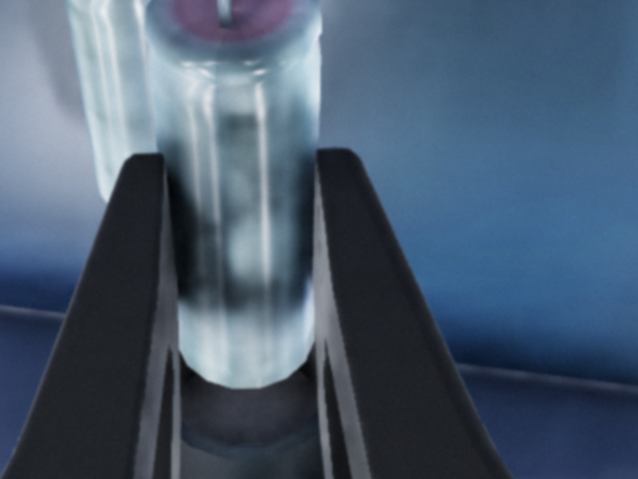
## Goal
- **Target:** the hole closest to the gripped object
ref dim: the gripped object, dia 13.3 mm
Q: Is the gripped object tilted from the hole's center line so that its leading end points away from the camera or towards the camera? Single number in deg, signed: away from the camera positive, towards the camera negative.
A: -5
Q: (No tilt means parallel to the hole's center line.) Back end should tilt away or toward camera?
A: toward
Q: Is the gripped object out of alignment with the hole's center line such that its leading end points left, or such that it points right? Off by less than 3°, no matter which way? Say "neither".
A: neither
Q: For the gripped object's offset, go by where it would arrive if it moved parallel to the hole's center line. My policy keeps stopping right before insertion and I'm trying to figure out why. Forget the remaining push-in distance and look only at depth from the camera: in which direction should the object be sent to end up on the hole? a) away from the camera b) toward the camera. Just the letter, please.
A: b
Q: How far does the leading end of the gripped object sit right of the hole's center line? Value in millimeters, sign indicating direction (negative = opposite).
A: 0.3
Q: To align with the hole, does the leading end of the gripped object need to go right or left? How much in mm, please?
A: left, 0.3 mm
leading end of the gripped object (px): (245, 338)
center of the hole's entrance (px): (245, 370)
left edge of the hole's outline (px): (160, 376)
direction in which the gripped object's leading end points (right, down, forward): [0.06, 0.70, 0.71]
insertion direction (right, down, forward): [0.08, 0.64, 0.77]
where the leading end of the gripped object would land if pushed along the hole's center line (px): (246, 352)
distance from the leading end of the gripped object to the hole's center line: 2.2 mm
